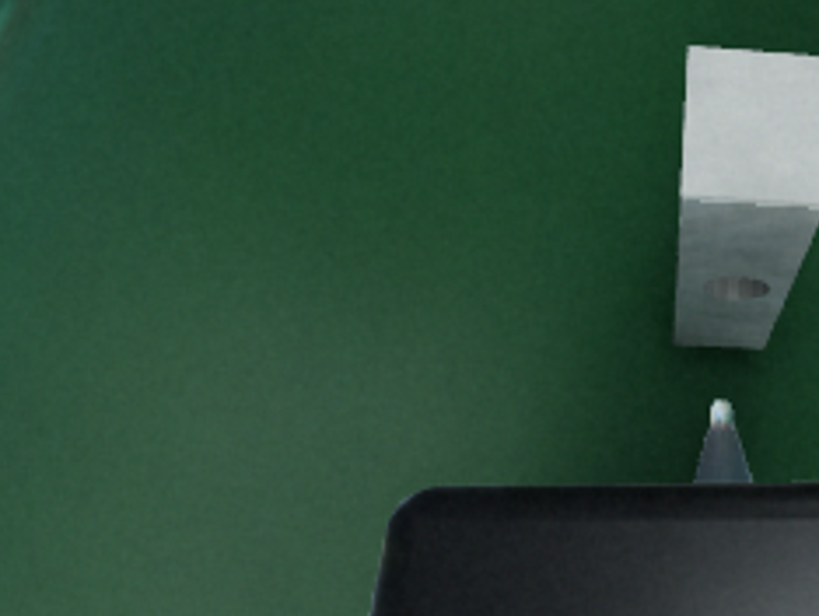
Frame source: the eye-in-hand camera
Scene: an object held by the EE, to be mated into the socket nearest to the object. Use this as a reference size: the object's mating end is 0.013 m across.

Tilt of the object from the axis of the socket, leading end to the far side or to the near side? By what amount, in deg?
9° to the near side

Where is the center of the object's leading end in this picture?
(721, 401)

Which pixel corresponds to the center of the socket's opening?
(735, 288)

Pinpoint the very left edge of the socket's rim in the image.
(700, 287)

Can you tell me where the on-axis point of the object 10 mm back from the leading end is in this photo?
(722, 451)

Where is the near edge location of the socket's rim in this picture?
(736, 276)

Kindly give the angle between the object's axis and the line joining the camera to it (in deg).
87

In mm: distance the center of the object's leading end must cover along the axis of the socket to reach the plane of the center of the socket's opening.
23.7 mm

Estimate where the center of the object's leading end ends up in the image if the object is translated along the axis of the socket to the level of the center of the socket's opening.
(725, 289)

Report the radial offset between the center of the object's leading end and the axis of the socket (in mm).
2.3
